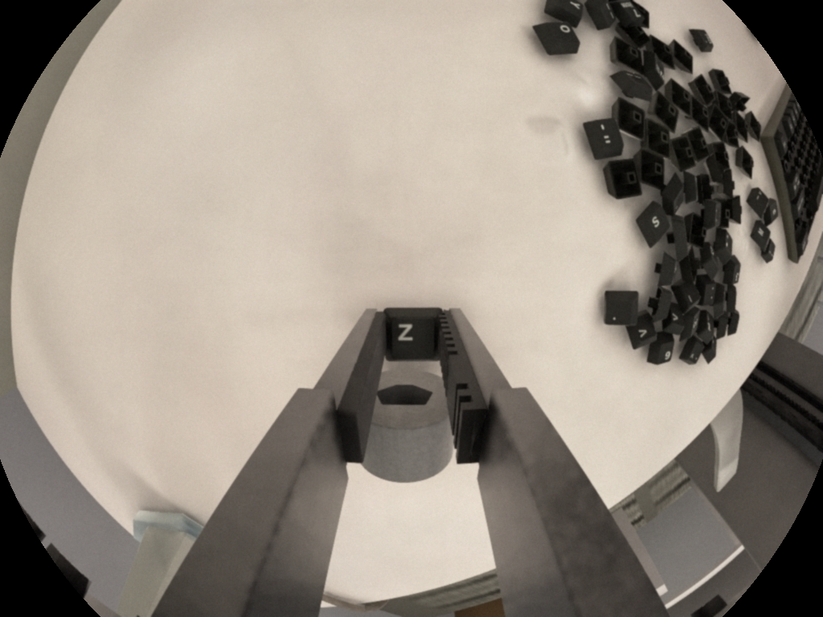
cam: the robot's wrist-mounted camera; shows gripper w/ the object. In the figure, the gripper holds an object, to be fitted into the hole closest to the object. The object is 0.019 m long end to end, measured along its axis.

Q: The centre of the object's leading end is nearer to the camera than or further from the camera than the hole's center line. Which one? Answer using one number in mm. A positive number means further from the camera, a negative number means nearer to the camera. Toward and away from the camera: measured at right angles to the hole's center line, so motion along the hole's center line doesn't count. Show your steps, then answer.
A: Leading end at (413,363), hole at (404,394)
Gap along the axis ≈ 9.9 mm
Pushed straight in, it lands at (413,389)
Its miss has a component of 5.2 px further from the camera
Scale that way ≈ 1.59 px/mm
Offset = 5.2 / 1.59 = 3.3 mm
Answer: +3.3

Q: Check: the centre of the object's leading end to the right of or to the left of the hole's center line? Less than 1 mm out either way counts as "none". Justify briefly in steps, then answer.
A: Leading end at (413,363), hole at (404,394)
Gap along the axis ≈ 9.9 mm
Pushed straight in, it lands at (413,389)
Its miss has a component of 9.0 px to the right
Scale that way ≈ 3.0 px/mm
Offset = 9.0 / 3.0 = 3.0 mm
Answer: right

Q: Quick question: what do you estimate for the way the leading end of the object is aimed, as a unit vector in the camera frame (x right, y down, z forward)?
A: [0.01, 0.96, 0.29]

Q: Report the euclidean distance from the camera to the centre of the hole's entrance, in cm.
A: 10.1 cm
